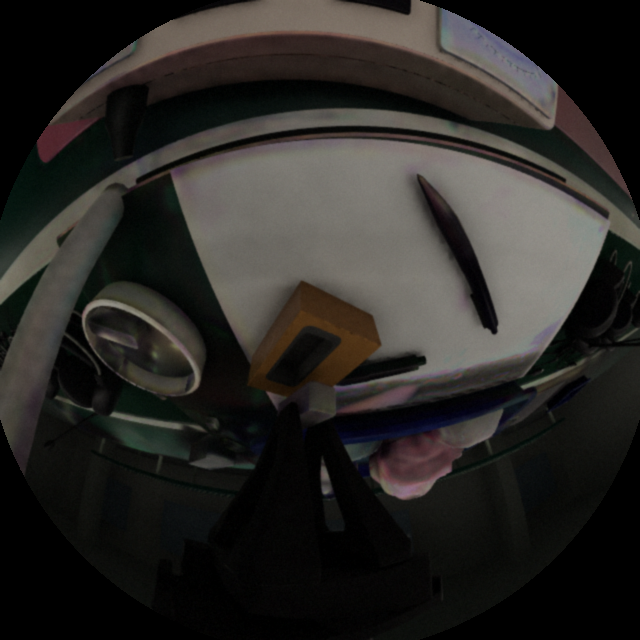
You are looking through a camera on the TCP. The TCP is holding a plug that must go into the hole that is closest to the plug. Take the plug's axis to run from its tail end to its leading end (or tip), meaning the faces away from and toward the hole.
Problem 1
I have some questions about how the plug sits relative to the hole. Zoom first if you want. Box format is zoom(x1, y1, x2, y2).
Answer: zoom(240, 300, 380, 440)
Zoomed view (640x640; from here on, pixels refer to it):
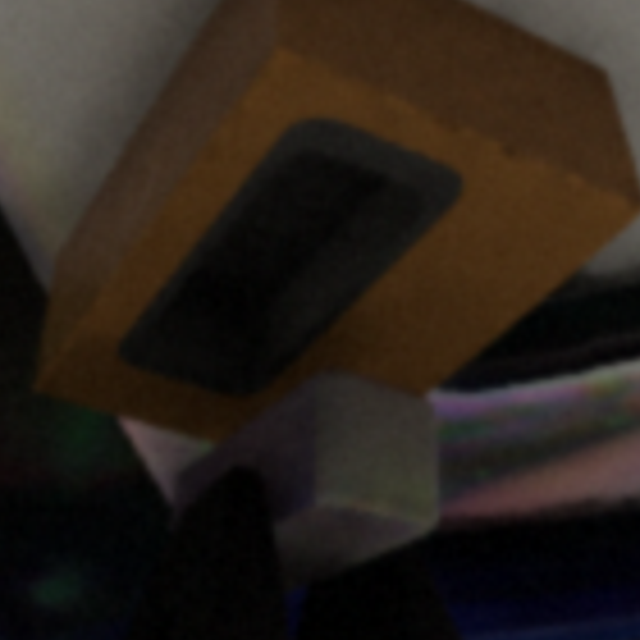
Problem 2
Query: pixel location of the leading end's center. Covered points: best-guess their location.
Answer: [295, 432]
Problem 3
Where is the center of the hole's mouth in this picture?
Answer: [272, 280]
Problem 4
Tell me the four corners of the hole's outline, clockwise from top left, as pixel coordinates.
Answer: [297, 141], [440, 198], [254, 383], [133, 346]
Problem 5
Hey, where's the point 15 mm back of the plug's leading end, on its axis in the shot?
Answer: [289, 555]
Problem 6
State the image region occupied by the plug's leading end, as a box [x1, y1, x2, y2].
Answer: [175, 354, 440, 490]
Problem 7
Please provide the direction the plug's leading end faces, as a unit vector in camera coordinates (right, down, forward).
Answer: [0.02, -0.74, 0.67]
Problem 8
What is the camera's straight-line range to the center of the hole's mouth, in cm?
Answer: 11.2 cm
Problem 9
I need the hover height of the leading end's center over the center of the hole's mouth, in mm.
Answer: 8 mm
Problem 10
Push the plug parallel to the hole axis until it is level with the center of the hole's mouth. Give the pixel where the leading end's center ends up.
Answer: [295, 371]
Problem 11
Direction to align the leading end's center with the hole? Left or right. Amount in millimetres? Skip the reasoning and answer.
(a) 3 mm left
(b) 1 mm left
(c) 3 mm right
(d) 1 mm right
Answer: a
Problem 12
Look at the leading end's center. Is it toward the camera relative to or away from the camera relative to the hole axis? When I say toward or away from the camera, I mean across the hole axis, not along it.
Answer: Away
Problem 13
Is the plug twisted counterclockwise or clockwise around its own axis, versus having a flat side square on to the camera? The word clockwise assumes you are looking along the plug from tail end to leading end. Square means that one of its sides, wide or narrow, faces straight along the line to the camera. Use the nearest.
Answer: Clockwise
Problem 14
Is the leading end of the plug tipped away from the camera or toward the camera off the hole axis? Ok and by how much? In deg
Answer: Toward, 5.3°
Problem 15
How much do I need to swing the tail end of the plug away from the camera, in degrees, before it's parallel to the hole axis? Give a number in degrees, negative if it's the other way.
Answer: -5.3
